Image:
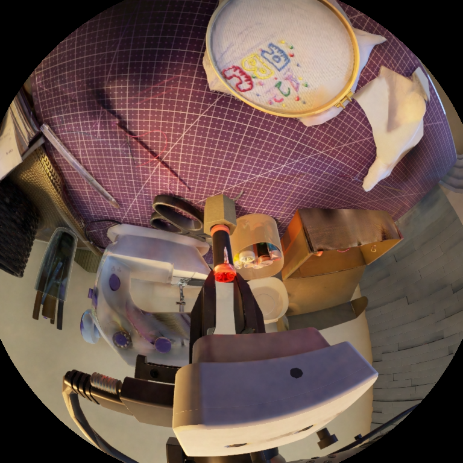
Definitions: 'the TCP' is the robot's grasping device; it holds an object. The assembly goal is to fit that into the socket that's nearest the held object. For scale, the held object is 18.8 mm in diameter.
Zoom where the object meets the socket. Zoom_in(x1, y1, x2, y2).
zoom_in(170, 180, 290, 300)
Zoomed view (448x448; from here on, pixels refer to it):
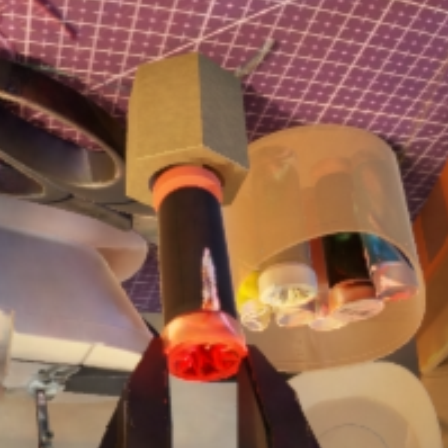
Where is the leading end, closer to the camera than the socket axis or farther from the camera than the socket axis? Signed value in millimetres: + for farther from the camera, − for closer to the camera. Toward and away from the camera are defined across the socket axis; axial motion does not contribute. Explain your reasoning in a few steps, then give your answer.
Leading end at (187, 190), socket at (186, 184)
Gap along the axis ≈ 6.7 mm
Pushed straight in, it lands at (186, 170)
Its miss has a component of 13.3 px closer to the camera
Scale that way ≈ 1.94 px/mm
Offset = 13.3 / 1.94 = 6.9 mm
Answer: -6.9
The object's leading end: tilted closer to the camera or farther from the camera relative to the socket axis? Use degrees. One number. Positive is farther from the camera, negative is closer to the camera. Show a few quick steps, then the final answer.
If it were straight, the object would be seen about 58° from end-on
It's seen about 43° from end-on
Its rear end leans 58 - 43 = 15° closer to the camera, so its leading end points farther from the camera
Answer: +15
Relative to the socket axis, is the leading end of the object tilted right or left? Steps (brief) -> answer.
Leading end at (187, 190)
50 mm back along its center line: (202, 343)
If it were straight, that would be at (195, 366)
The difference has a component of 8.5 px right
At about 4.3 px/mm, that's 8.5 / 4.3 = 2.0 mm
Its rear end leans asin(2.0 / 50) = 2° that way, so its leading end points left
Answer: Left
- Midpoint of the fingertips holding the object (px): (202, 345)
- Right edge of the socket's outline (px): (225, 182)
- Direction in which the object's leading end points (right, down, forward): [-0.11, -0.69, 0.72]
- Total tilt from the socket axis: 14°
